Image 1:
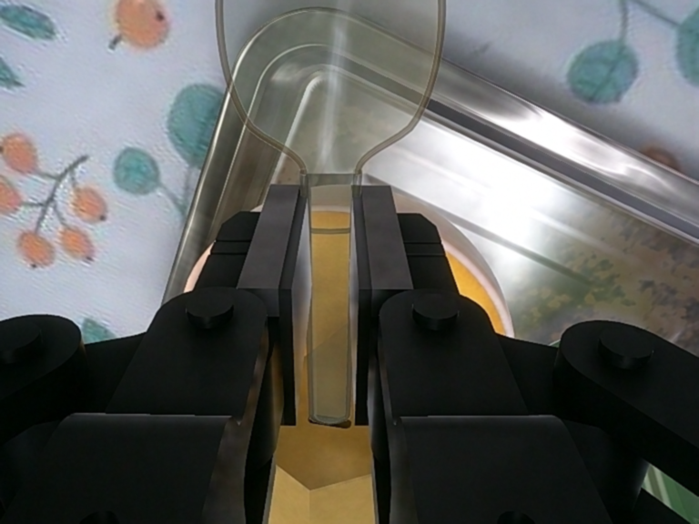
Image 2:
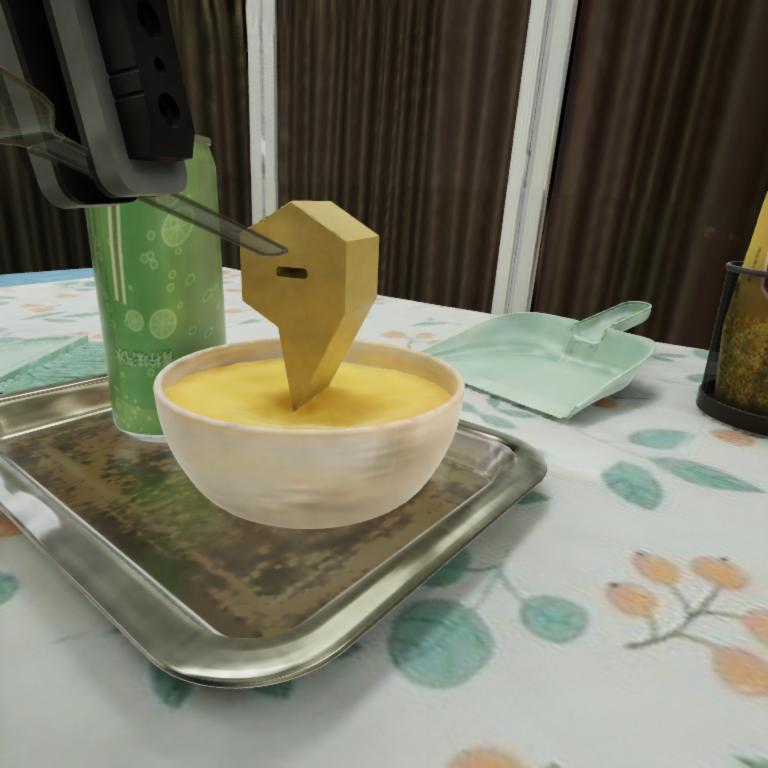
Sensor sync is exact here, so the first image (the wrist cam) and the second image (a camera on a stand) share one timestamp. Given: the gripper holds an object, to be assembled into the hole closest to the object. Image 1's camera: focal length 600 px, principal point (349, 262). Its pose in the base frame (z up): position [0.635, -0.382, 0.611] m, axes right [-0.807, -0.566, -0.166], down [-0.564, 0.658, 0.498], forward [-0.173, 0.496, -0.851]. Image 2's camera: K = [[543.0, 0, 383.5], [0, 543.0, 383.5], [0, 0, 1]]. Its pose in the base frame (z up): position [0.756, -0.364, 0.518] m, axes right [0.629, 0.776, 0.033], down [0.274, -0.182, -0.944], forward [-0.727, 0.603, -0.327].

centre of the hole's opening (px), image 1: (329, 421)
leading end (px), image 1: (329, 422)
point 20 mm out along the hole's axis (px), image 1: (330, 366)
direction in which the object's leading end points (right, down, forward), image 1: [-0.03, 0.66, 0.75]
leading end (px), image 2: (279, 254)
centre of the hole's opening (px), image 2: (291, 272)
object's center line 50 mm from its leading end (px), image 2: (178, 209)
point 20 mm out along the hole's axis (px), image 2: (262, 279)
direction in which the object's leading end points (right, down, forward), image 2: [0.33, 0.00, 0.95]
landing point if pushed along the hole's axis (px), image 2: (288, 252)
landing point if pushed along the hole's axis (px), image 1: (329, 440)

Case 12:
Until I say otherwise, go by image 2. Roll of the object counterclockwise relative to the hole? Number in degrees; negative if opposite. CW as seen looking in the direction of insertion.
13

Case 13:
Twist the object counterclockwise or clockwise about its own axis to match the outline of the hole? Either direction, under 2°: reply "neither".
clockwise
